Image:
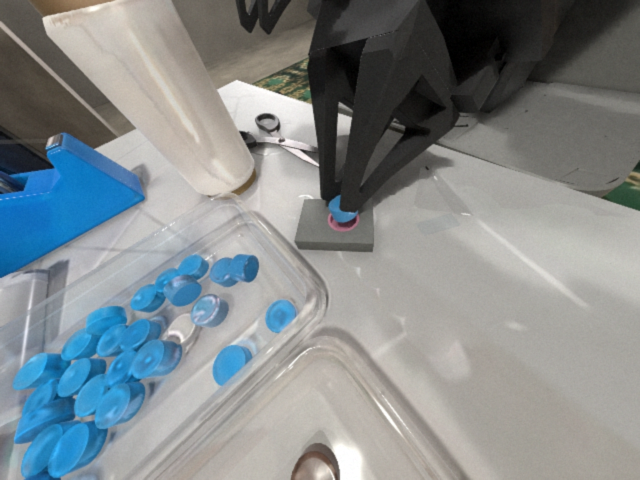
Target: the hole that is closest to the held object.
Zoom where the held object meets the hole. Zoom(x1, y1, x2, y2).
zoom(300, 160, 400, 260)
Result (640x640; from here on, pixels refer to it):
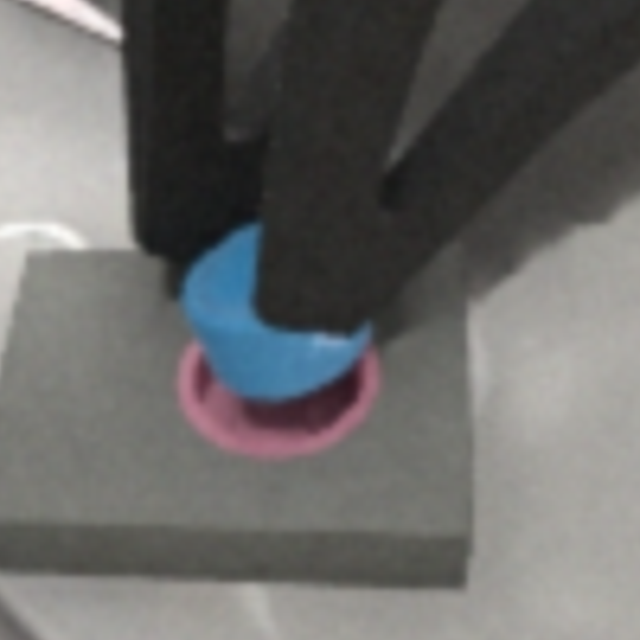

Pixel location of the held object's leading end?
(291, 346)

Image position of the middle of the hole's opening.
(277, 375)

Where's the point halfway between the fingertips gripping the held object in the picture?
(238, 295)

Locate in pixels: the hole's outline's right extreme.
(363, 367)

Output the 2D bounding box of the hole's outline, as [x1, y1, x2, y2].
[193, 311, 363, 443]

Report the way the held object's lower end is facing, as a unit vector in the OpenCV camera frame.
[0.36, 0.65, 0.67]

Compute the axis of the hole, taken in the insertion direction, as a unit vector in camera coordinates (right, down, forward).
[0.16, 0.53, 0.83]

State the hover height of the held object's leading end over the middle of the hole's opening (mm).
2.9

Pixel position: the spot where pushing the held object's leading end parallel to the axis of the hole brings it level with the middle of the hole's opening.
(292, 362)

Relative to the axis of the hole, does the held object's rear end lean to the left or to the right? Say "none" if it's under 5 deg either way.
Left

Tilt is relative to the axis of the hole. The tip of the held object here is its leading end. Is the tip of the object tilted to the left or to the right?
The tip is tilted to the right.

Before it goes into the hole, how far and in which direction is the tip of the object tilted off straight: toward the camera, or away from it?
11° toward the camera

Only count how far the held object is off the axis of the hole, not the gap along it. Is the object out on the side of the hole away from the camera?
Yes

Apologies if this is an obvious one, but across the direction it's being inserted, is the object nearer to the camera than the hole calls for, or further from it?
further
